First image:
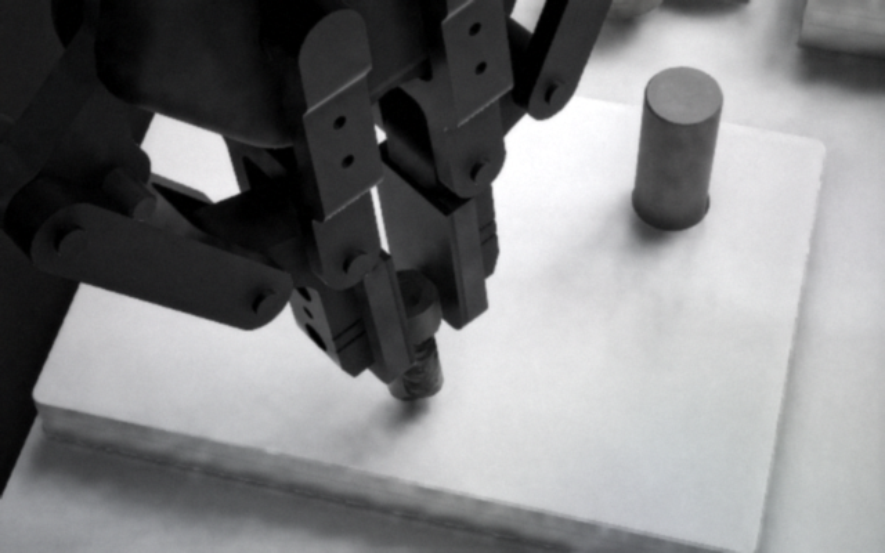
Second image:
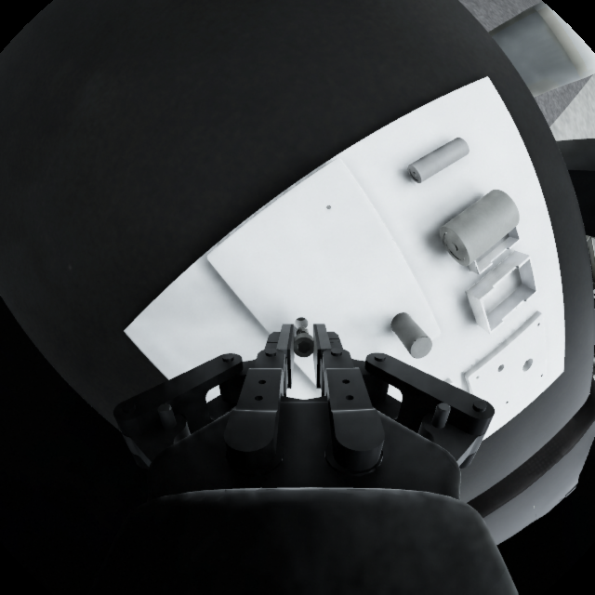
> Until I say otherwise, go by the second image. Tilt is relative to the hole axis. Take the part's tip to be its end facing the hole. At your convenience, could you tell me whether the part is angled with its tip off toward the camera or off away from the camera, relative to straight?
Away
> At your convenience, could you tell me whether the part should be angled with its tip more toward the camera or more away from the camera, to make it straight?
Toward
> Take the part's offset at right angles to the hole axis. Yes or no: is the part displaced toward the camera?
No
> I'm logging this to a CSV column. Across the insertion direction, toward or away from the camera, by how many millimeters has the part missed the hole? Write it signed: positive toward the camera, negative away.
-5
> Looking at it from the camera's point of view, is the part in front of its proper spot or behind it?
behind
